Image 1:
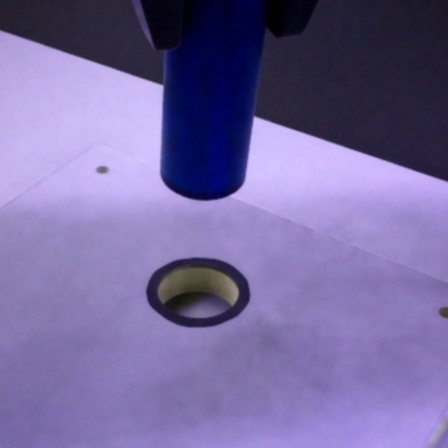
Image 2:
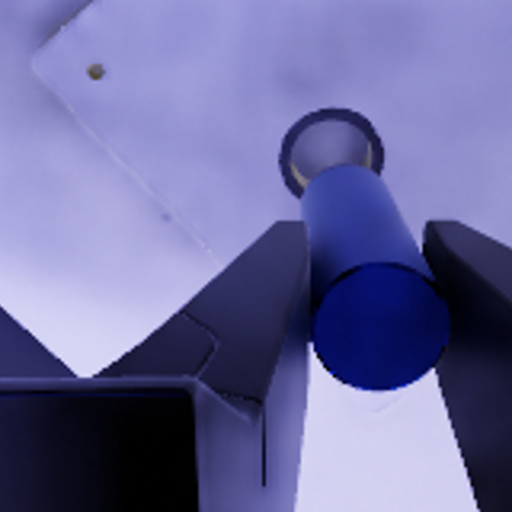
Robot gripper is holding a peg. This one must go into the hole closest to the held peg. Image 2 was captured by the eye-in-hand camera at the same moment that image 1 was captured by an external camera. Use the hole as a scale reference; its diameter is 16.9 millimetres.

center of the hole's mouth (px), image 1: (198, 290)
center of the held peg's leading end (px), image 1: (202, 174)
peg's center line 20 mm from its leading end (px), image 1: (210, 82)
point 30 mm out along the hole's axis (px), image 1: (200, 170)
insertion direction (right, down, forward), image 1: [0.03, 0.76, 0.65]
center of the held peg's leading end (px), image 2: (346, 208)
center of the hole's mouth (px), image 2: (331, 159)
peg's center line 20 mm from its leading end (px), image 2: (356, 245)
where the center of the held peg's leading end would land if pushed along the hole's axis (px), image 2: (332, 152)
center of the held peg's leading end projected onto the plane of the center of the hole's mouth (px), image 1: (199, 295)

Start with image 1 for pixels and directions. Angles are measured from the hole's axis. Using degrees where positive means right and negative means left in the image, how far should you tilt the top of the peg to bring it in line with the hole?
-3°

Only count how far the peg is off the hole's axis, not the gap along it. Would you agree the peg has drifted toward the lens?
Yes

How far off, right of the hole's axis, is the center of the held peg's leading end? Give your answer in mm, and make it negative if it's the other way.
0.4

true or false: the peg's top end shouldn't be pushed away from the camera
false

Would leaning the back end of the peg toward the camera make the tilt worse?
Yes
